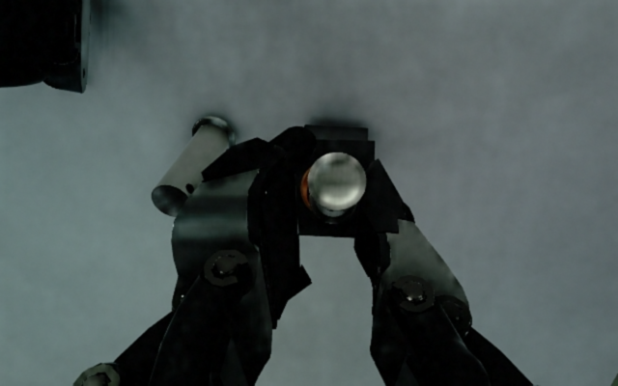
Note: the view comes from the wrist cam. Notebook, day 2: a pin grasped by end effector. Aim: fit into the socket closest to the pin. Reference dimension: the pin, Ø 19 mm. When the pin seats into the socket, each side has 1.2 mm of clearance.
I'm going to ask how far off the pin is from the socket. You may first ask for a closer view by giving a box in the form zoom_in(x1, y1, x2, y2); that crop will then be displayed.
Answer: zoom_in(260, 130, 380, 250)
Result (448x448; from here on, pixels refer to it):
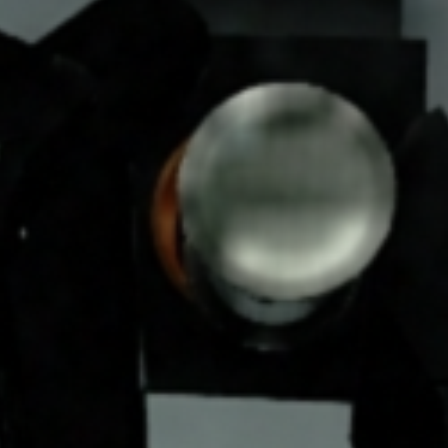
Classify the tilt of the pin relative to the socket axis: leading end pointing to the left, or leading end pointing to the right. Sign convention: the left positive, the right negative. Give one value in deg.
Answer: +1.0
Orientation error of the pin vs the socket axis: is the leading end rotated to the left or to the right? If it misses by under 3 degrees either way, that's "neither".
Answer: neither
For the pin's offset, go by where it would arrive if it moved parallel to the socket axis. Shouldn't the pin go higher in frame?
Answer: Yes
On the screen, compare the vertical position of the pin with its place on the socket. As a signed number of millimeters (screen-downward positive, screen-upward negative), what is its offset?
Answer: +4.8 mm
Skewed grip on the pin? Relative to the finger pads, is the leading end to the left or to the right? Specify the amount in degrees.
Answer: 0.5 degrees left
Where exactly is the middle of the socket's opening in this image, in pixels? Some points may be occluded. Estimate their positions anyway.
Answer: (257, 217)
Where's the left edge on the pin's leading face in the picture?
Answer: (183, 259)
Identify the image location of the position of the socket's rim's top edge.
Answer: (257, 119)
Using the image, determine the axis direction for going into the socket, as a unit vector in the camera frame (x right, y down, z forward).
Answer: [0.07, 0.09, 0.99]
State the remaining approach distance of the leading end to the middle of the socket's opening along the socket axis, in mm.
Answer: Hard to tell from nearly end-on: about 0 to 10 mm. A side view would help.
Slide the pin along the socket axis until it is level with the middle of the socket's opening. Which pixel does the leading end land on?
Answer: (273, 262)
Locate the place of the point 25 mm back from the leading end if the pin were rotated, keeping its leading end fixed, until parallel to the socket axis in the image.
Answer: (272, 239)
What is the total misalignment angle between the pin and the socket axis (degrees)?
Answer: 1.0
